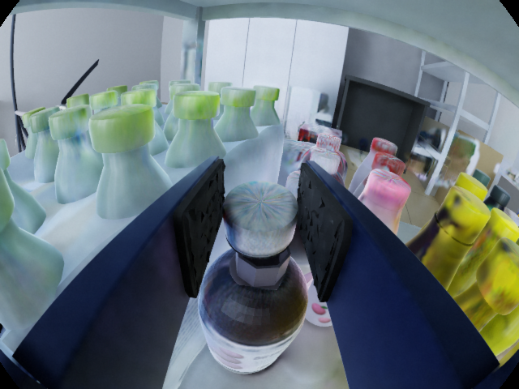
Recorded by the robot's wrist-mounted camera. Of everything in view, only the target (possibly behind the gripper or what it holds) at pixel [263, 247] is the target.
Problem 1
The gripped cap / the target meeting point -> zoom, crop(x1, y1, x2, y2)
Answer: crop(160, 140, 300, 280)
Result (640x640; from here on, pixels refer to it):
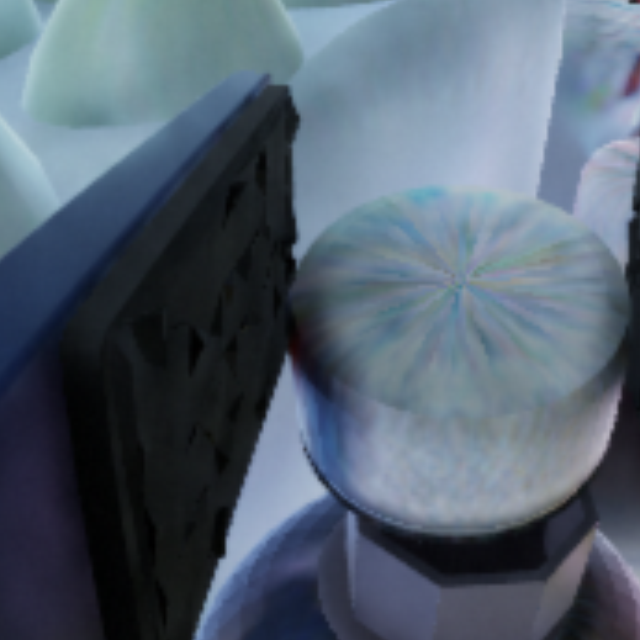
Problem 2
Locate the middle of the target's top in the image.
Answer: [473, 490]
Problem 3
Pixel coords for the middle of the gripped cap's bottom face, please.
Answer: [455, 411]
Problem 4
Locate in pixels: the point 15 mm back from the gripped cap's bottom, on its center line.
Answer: [458, 307]
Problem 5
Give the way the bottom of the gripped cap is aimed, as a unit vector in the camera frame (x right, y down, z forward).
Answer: [-0.02, 0.76, 0.65]
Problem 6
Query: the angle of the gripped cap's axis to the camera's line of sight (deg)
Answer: 39 deg
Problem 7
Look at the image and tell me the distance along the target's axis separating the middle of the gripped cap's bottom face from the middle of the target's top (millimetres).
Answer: 6.4 mm
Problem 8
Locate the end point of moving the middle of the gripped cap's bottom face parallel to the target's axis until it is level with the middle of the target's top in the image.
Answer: [448, 455]
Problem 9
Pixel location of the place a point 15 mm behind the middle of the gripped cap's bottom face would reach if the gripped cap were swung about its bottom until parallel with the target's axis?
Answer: [472, 293]
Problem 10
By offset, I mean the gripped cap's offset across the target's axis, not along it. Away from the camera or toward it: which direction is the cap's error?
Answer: Away from the camera.
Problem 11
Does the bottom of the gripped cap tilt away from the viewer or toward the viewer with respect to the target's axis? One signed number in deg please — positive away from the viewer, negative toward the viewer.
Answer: 9
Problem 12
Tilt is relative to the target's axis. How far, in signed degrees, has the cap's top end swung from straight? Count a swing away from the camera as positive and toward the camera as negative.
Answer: -9°
